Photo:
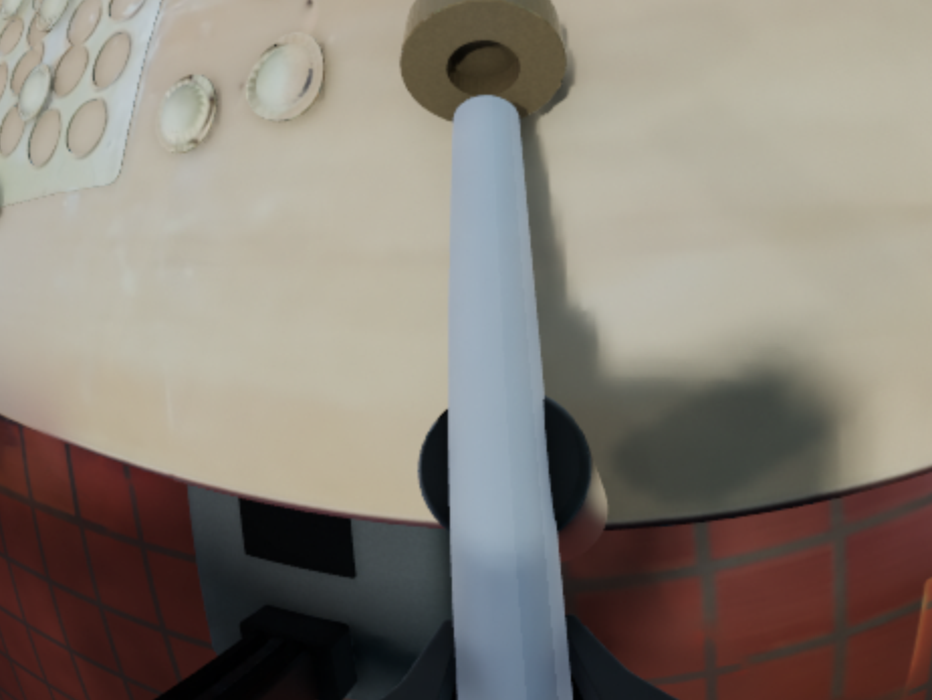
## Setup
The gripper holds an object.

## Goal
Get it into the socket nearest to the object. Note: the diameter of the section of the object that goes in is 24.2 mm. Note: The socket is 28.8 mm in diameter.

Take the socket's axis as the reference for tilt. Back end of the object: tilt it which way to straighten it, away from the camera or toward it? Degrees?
Away from the camera, 4°

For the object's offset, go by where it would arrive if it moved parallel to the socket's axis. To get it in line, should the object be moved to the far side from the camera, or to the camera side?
To the camera side, 4.4 mm.

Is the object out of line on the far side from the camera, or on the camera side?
On the far side from the camera, 4.4 mm.
